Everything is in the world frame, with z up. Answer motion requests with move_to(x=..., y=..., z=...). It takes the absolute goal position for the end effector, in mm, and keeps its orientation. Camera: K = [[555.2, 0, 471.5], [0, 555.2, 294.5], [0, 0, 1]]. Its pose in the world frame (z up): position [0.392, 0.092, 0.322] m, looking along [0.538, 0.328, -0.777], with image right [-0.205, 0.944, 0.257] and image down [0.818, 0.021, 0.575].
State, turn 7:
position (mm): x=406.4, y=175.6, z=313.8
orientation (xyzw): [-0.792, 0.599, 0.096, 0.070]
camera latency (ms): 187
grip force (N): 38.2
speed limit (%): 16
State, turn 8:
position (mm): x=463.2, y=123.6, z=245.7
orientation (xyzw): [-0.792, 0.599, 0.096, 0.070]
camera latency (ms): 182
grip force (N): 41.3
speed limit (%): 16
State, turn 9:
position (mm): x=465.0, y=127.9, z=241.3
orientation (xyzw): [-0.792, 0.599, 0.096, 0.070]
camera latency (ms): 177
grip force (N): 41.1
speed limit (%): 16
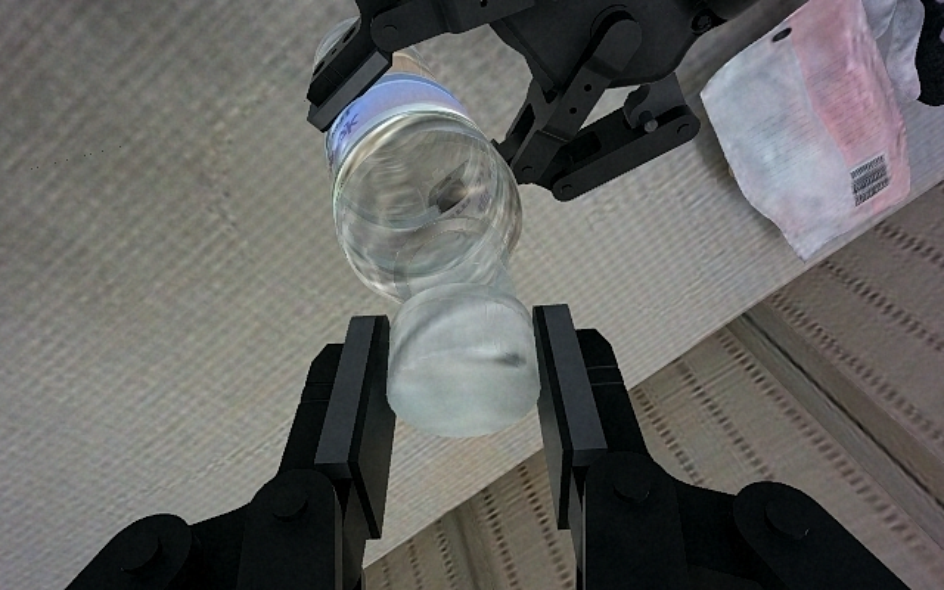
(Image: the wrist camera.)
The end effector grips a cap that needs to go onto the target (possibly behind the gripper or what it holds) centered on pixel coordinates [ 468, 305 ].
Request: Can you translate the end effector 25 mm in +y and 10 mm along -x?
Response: move_to(x=455.0, y=152.9, z=241.3)
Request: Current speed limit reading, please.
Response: 16%
